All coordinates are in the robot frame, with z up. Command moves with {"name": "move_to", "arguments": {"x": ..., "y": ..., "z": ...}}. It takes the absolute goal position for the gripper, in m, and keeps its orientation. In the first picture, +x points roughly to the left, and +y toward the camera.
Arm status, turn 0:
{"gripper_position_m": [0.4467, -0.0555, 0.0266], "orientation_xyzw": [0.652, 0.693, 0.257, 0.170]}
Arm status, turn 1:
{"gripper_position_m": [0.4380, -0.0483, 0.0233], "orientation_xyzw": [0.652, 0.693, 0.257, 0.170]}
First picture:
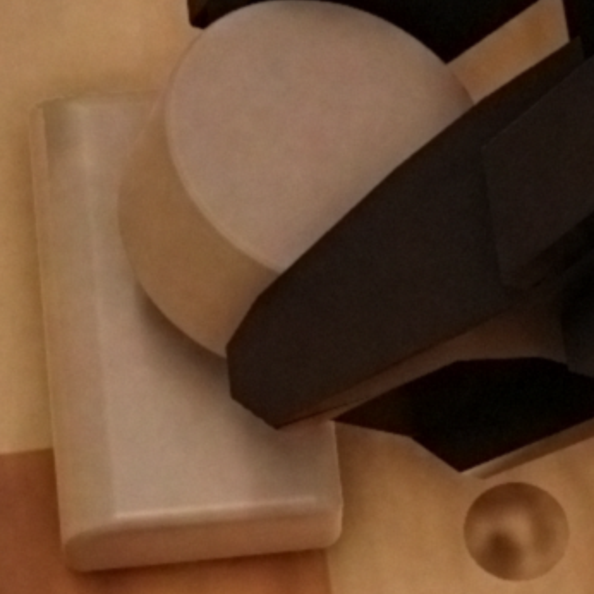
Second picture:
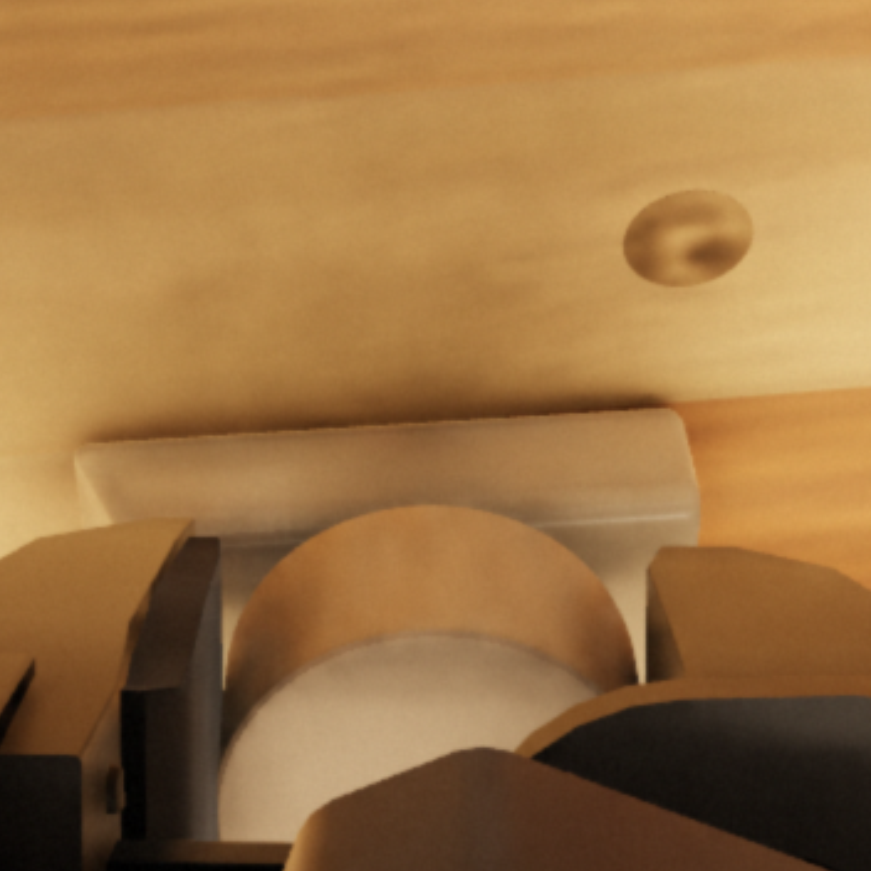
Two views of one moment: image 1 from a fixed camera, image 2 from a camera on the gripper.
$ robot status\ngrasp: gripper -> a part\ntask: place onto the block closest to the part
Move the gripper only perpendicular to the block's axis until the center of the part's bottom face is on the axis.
{"name": "move_to", "arguments": {"x": 0.4452, "y": -0.0477, "z": 0.0233}}

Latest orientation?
[0.652, 0.693, 0.257, 0.170]

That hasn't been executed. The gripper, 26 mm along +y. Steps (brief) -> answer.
Now at [0.4380, -0.0483, 0.0233]
Move by [0.0000, 0.0260, 0.0000]
x: 0.4380 + 0.0000 = 0.4380
y: -0.0483 + 0.0260 = -0.0223
z: 0.0233 + 0.0000 = 0.0233
Final answer: {"name": "move_to", "arguments": {"x": 0.4380, "y": -0.0223, "z": 0.0233}}
